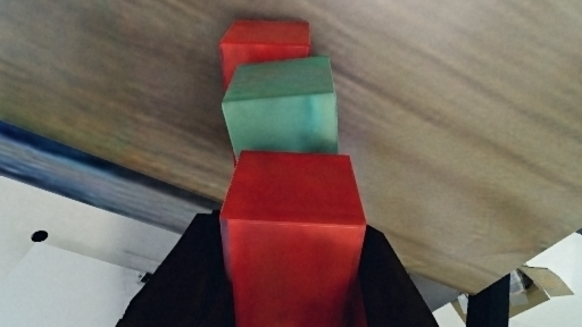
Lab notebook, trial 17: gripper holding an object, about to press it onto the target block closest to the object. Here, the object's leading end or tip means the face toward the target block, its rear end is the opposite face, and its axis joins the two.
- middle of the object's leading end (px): [291, 232]
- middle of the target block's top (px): [290, 185]
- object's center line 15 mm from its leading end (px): [290, 267]
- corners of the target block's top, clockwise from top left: [218, 103], [336, 91], [342, 245], [259, 249]
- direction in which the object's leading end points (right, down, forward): [0.03, -0.49, 0.87]
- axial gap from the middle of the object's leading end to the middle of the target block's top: 0.55 cm
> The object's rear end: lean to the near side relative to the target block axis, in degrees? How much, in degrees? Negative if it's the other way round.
+8
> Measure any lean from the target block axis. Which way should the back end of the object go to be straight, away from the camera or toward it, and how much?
Away from the camera, 8 degrees.
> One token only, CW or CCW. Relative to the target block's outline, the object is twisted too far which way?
CW
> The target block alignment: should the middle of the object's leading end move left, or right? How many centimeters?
left, 0.09 cm
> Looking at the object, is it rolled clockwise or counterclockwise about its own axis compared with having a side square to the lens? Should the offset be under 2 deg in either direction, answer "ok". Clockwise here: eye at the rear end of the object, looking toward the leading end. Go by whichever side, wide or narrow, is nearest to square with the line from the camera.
ok
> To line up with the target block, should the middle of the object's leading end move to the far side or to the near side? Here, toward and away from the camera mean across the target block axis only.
near side
